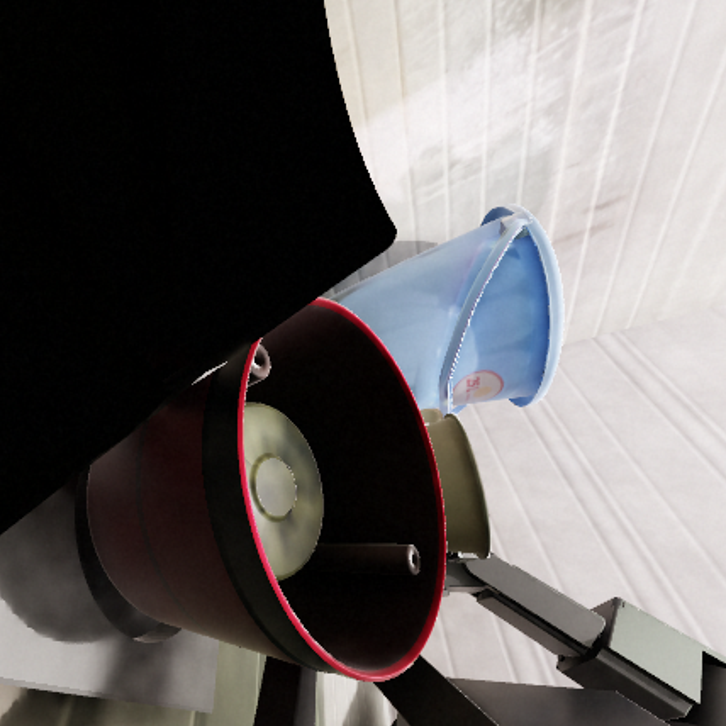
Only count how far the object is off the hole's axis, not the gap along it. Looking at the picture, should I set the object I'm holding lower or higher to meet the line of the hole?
lower
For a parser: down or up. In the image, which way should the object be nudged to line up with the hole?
down
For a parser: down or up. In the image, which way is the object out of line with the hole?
up
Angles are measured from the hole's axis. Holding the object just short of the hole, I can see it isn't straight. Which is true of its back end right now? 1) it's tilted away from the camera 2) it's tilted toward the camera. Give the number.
2
